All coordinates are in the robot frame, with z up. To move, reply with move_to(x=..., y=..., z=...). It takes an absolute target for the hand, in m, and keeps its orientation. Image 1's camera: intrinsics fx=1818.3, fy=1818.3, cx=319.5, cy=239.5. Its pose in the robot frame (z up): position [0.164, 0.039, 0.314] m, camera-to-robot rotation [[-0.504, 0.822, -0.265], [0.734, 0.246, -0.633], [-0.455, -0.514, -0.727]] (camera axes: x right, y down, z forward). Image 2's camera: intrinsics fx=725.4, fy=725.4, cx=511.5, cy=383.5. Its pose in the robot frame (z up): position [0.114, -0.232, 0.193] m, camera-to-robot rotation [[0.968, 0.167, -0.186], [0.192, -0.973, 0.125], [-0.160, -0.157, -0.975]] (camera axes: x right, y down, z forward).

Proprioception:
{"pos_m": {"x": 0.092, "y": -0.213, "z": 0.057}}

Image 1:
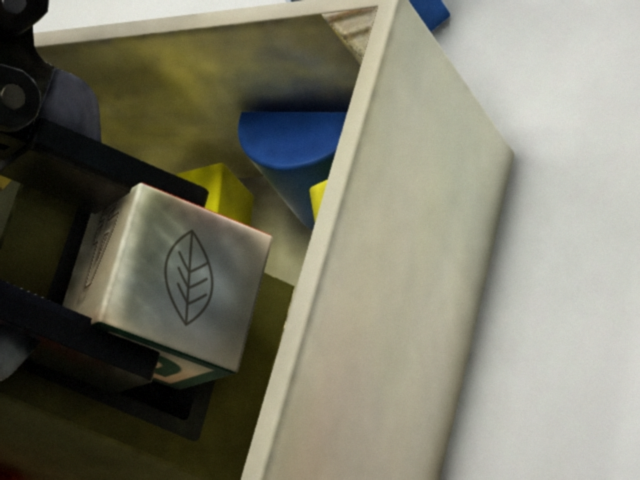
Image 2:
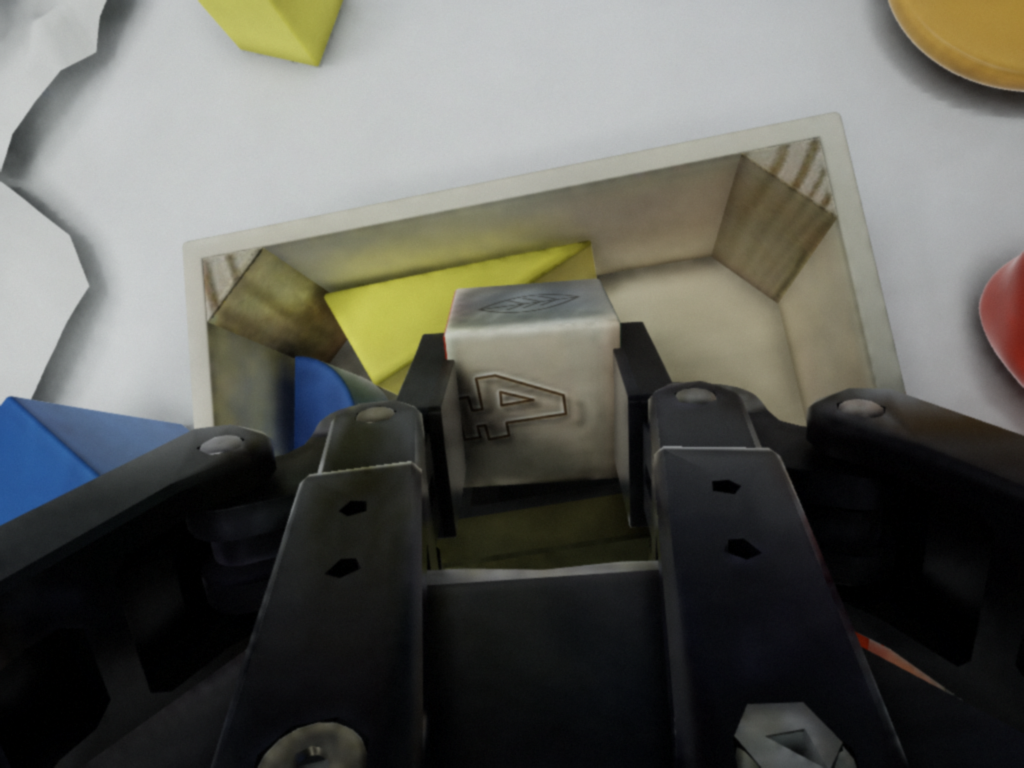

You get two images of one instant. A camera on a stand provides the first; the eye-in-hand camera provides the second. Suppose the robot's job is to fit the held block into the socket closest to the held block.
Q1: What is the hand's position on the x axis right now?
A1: 0.092 m
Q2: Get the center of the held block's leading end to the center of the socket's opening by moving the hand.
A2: move_to(x=0.095, y=-0.213, z=0.053)
